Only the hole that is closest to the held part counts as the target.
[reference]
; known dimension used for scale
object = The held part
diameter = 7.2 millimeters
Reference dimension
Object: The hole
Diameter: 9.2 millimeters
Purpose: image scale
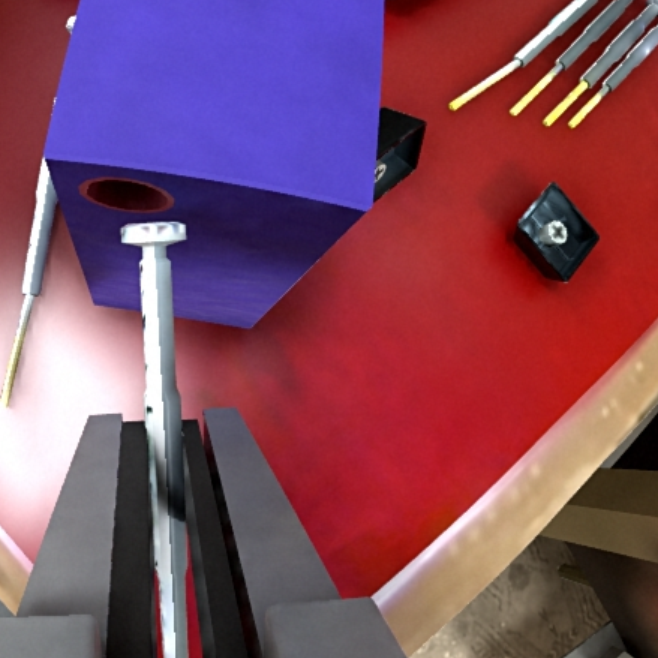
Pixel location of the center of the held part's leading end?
(152, 222)
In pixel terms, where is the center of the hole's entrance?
(126, 196)
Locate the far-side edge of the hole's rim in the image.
(125, 209)
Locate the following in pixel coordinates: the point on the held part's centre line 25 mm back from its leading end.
(163, 437)
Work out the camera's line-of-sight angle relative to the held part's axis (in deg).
89.8
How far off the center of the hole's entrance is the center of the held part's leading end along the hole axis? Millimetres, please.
3 mm
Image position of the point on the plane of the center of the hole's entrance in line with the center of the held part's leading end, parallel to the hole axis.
(156, 200)
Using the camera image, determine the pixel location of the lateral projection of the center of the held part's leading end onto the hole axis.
(122, 218)
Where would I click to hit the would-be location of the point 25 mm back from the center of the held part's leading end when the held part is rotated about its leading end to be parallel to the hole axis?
(118, 447)
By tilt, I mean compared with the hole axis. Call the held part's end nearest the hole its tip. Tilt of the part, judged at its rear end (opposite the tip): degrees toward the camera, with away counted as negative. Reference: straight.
-17.9°
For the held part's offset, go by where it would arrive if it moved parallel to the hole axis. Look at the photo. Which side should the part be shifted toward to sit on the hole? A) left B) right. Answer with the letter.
A
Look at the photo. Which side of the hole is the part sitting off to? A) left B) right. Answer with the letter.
B
